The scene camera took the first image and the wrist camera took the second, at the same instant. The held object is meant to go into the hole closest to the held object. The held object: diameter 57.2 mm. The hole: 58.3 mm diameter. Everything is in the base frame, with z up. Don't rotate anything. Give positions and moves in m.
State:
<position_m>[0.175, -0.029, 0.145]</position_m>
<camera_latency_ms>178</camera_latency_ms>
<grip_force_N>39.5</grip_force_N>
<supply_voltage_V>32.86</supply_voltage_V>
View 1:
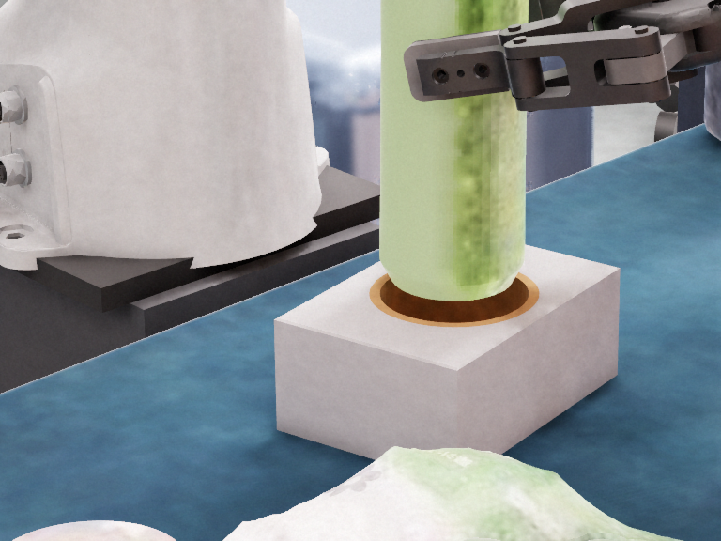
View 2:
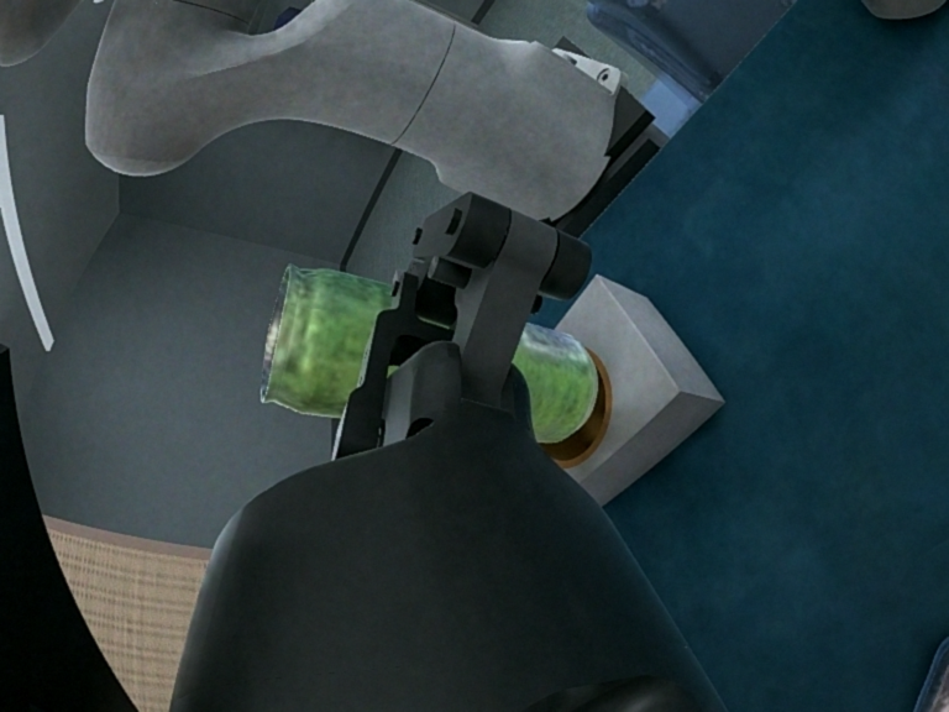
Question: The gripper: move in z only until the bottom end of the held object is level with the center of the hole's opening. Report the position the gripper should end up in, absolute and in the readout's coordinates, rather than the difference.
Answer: [0.175, -0.029, 0.142]
